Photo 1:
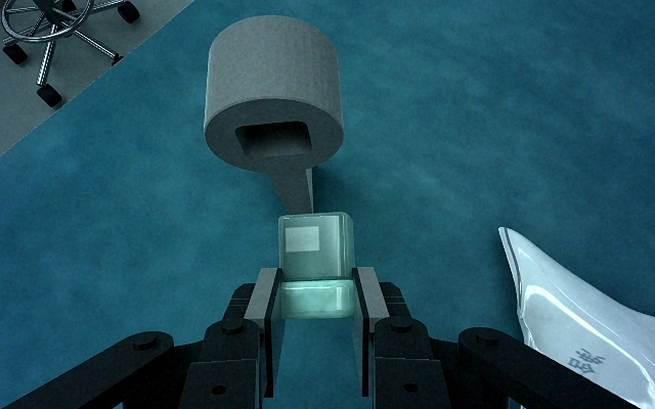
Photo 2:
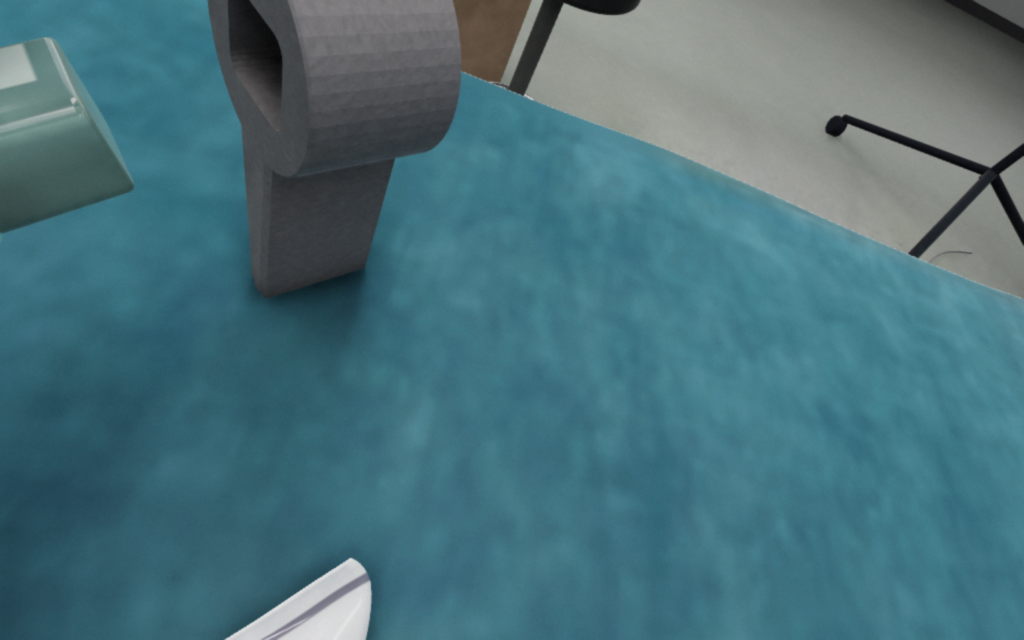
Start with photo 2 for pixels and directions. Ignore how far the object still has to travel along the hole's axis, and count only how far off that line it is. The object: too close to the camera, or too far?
Too close
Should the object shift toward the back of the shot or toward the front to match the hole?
Toward the back
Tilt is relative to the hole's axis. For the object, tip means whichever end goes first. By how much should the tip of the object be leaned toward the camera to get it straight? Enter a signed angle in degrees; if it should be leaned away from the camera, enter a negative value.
-10.2°
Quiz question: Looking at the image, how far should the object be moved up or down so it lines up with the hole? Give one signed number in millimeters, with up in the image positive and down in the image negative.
+7.5 mm
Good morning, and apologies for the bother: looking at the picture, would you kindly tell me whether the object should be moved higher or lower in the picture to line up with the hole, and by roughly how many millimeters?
Higher, by 7.5 mm
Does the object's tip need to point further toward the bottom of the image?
Yes
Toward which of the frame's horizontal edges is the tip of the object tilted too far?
Toward the top edge
